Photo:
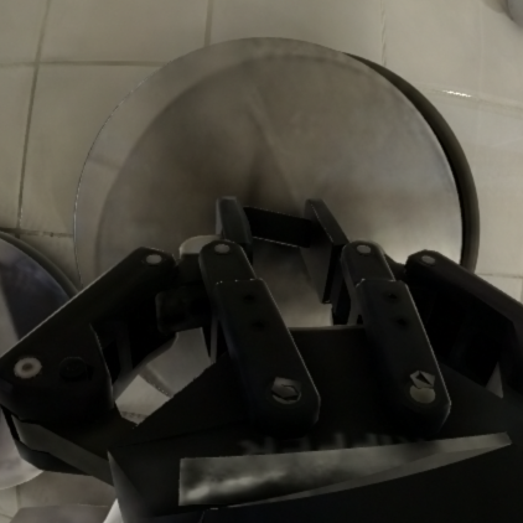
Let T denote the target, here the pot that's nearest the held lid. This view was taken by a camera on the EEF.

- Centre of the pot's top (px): (316, 228)
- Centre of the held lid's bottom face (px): (271, 230)
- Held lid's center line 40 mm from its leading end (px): (276, 227)
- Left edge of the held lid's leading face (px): (73, 230)
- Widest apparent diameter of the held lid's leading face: 390 px
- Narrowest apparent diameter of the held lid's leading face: 381 px
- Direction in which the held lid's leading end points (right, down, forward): [0.12, 0.00, 0.99]
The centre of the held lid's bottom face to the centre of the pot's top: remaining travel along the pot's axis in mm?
Hard to tell when looking along the axis: probably 0 to 18 mm. A side view would help.
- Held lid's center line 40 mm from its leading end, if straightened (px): (278, 231)
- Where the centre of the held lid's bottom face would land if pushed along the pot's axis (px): (269, 229)
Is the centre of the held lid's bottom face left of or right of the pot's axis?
Left
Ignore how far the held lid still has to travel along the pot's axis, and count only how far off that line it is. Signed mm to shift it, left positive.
-21.7 mm
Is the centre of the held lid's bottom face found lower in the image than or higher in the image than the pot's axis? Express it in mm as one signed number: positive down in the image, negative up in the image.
+0.7
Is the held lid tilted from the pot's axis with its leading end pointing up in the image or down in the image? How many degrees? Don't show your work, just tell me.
Down, 1.8°
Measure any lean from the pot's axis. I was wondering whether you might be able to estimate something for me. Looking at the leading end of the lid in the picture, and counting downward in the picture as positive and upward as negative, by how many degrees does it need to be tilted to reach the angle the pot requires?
-1.8°
